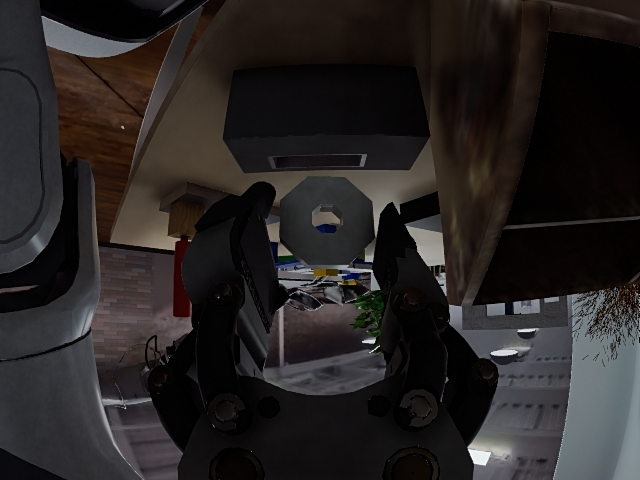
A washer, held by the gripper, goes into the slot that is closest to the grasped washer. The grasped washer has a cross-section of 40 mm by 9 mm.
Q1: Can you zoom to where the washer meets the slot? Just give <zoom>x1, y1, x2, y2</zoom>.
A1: <zoom>210, 120, 410, 320</zoom>
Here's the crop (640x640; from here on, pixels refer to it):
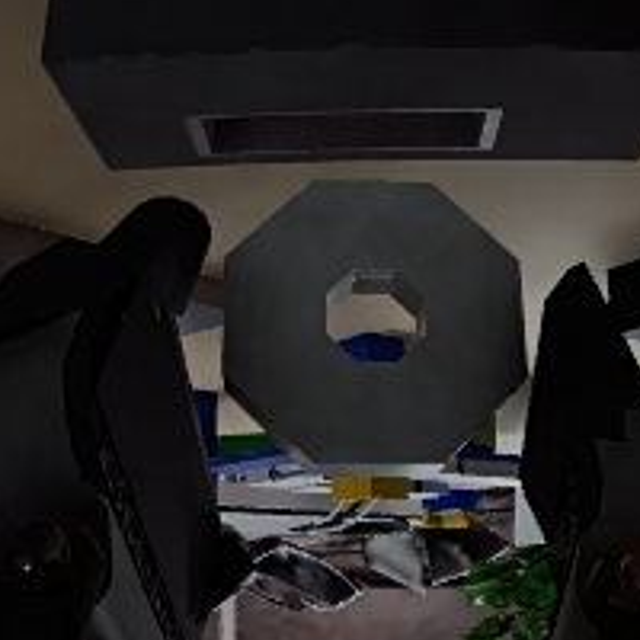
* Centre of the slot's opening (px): (343, 131)
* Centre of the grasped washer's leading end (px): (370, 194)
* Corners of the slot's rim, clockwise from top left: (199, 118), (486, 111), (478, 147), (212, 153)
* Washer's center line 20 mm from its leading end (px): (373, 325)
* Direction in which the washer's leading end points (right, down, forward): [-0.01, -0.96, 0.28]
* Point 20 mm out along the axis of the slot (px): (345, 250)
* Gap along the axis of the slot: 15.2 mm
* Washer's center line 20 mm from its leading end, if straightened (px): (372, 329)
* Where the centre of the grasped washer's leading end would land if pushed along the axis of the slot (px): (367, 101)
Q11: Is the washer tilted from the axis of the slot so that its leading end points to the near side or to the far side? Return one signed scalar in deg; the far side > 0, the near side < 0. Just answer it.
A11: +5
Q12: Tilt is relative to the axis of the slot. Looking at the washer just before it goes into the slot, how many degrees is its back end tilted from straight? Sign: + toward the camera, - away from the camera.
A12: +5°
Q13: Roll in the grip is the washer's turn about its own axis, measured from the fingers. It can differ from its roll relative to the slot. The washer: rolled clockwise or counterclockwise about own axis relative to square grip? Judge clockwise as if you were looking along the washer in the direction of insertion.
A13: Clockwise
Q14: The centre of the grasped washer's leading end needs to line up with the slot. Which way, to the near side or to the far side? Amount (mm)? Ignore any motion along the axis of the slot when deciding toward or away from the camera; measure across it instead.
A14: 10.3 mm to the far side
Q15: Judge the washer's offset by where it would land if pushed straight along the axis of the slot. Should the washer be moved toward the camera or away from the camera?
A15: away from the camera
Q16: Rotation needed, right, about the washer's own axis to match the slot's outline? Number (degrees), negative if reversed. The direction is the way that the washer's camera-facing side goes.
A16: -5
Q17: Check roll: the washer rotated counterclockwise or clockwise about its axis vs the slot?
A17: Clockwise
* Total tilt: 5°
